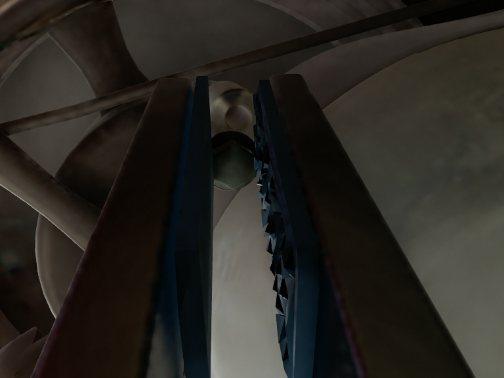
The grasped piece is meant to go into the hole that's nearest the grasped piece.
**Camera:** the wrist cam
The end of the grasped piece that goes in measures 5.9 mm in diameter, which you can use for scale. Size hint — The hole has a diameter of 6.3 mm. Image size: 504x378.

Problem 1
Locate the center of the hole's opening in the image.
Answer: (238, 117)
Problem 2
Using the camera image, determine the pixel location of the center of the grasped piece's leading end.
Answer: (212, 131)
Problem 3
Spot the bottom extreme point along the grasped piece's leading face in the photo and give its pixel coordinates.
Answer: (213, 143)
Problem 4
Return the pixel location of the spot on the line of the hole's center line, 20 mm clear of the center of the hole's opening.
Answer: (251, 130)
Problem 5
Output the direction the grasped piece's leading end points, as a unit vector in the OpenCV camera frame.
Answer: [-0.17, -0.28, 0.95]
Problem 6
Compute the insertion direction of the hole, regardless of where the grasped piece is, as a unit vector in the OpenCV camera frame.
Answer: [-0.18, -0.28, 0.94]
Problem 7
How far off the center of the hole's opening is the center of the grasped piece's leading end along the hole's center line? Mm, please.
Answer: Can't tell exactly from nearly end-on: about 0 to 7 mm. A look from the side would settle it.
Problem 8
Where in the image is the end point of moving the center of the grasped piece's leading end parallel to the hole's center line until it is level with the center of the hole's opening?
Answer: (212, 131)
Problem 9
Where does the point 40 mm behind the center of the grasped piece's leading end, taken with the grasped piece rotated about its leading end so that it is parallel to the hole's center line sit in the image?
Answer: (234, 168)
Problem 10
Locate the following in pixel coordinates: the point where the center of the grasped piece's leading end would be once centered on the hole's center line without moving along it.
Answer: (238, 117)
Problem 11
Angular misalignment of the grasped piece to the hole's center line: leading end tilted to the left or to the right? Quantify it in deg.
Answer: Right, 0.2°
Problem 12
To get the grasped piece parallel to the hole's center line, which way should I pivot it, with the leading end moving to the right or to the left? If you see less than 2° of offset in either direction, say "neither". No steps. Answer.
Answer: neither
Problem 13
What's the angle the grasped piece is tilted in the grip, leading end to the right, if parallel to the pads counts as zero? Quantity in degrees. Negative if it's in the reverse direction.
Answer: -7.0
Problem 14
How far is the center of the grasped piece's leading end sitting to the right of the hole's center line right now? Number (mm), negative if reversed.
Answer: -6.7
